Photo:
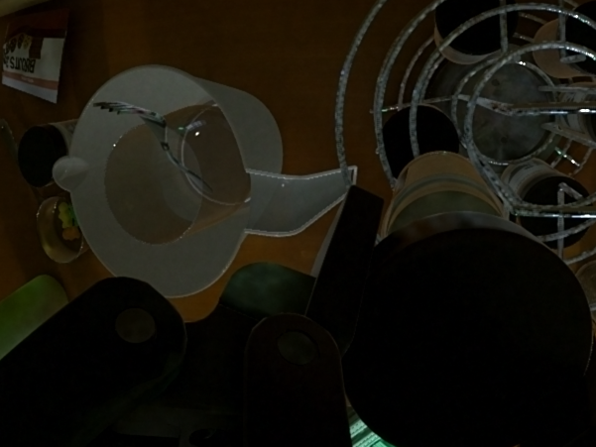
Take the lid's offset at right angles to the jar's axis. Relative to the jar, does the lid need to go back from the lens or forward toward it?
Back from the lens, 6 mm.

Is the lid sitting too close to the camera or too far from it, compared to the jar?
Too close

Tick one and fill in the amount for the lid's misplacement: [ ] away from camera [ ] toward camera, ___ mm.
Toward camera, 6 mm

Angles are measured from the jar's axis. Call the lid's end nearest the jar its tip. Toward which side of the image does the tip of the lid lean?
Left

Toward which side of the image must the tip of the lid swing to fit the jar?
Right
